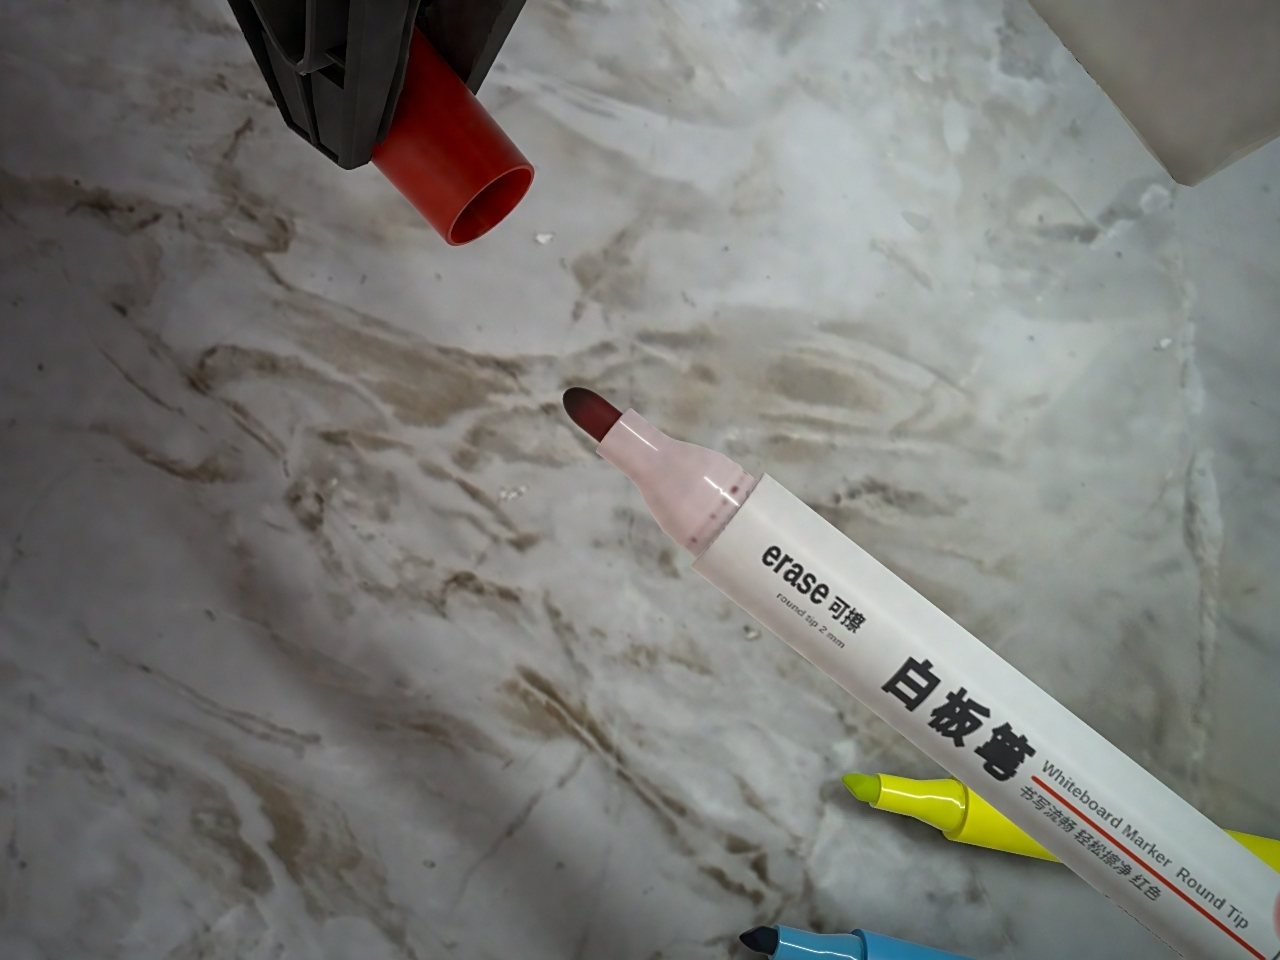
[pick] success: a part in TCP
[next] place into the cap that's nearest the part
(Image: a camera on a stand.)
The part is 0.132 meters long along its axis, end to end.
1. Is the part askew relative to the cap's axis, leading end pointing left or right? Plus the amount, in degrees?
11 deg left
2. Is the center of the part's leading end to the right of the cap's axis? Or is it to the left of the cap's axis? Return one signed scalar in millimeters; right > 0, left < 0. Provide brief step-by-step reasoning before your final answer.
Leading end at [564, 391], cap at [491, 206]
Gap along the axis ≈ 26.2 mm
Pushed straight in, it lands at [434, 240]
Its miss has a component of 65.6 px left
Scale that way ≈ 7.55 px/mm
Offset = 65.6 / 7.55 = 8.7 mm
=> -8.7
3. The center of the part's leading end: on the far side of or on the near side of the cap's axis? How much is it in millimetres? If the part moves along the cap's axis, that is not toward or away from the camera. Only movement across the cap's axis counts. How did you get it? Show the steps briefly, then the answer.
Leading end at [564, 391], cap at [491, 206]
Gap along the axis ≈ 26.2 mm
Pushed straight in, it lands at [434, 240]
Its miss has a component of 12.0 px to the near side
Scale that way ≈ 2.56 px/mm
Offset = 12.0 / 2.56 = 4.7 mm
=> 4.7 mm to the near side
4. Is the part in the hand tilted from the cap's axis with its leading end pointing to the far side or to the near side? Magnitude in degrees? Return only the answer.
1 deg to the near side
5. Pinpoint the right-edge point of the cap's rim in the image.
[528, 173]
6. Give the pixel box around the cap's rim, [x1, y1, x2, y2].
[452, 169, 529, 241]
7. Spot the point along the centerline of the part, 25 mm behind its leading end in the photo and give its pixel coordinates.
[716, 511]
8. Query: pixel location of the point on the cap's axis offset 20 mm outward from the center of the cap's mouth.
[588, 317]
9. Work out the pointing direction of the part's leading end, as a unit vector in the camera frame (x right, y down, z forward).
[-0.78, -0.62, 0.03]
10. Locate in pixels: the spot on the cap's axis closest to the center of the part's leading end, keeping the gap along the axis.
[618, 352]
